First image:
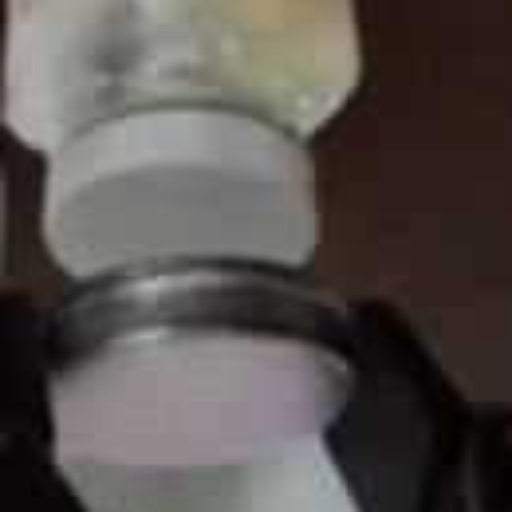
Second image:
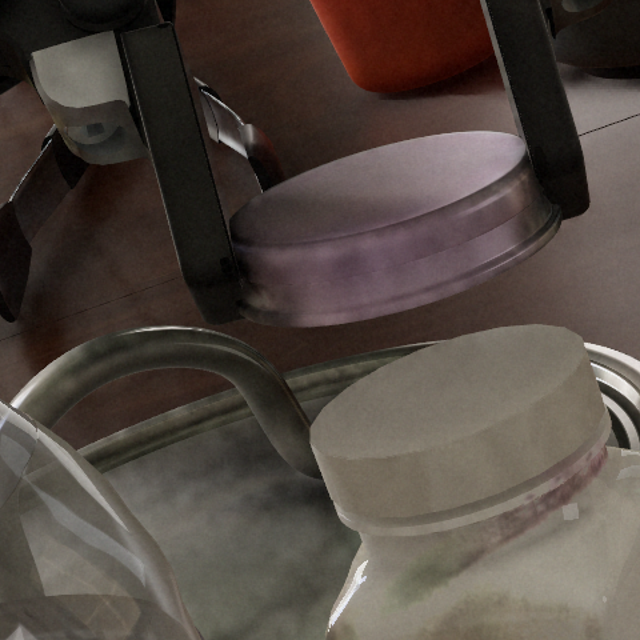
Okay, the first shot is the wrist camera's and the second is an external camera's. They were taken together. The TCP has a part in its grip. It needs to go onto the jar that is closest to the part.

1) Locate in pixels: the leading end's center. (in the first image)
(186, 336)
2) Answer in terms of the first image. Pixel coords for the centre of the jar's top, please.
(181, 238)
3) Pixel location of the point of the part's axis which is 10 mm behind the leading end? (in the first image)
(190, 406)
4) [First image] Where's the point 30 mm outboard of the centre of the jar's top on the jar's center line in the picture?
(182, 437)
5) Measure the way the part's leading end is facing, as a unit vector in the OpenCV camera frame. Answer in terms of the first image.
[0.03, -0.85, 0.52]
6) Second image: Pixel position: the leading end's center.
(399, 262)
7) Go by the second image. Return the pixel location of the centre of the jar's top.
(446, 389)
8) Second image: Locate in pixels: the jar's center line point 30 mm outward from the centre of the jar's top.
(372, 183)
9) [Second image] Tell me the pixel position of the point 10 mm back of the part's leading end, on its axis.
(378, 192)
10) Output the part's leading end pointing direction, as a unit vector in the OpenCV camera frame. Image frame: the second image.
[0.27, 0.91, 0.32]
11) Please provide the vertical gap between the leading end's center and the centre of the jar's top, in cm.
1.74
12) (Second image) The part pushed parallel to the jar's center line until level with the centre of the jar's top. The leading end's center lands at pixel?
(441, 379)
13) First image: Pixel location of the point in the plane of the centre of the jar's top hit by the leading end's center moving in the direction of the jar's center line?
(185, 222)
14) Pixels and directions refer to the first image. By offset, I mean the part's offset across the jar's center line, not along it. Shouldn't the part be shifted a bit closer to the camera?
No
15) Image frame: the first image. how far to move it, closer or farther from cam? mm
farther, 4.3 mm
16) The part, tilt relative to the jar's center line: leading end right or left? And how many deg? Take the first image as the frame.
3 deg left
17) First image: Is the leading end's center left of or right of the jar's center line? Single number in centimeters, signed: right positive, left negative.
0.05
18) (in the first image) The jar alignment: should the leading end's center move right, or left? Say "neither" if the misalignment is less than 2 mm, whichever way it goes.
neither
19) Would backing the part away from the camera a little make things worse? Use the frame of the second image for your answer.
Yes
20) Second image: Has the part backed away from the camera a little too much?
Yes
